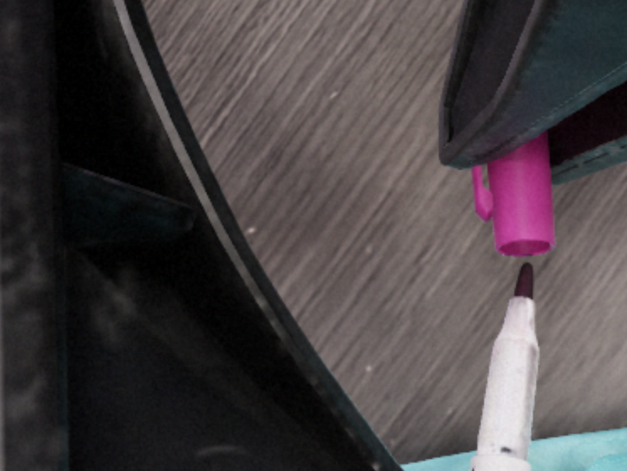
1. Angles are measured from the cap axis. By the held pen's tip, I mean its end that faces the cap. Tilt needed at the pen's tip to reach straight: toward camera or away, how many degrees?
Toward, 11°

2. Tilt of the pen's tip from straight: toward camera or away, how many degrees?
Away, 11°

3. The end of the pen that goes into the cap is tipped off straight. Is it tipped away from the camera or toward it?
away

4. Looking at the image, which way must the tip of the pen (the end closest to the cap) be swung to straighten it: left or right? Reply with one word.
left
